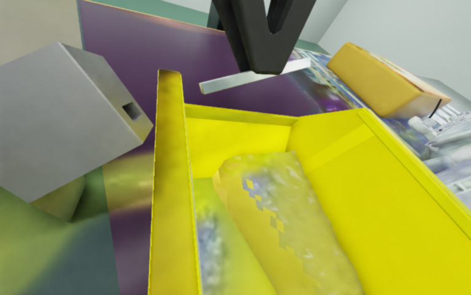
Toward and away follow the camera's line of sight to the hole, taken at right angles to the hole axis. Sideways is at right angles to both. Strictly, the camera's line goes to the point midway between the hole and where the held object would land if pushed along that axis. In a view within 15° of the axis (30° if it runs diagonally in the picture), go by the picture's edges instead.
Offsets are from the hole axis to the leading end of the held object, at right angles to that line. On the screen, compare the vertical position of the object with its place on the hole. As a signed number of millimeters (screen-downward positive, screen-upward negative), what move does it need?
-4 mm

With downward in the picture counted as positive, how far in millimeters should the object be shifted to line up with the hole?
-4 mm

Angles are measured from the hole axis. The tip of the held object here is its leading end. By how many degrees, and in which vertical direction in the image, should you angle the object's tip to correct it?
12° down

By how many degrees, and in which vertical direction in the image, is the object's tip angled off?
12° up

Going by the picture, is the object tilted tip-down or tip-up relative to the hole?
tip-up
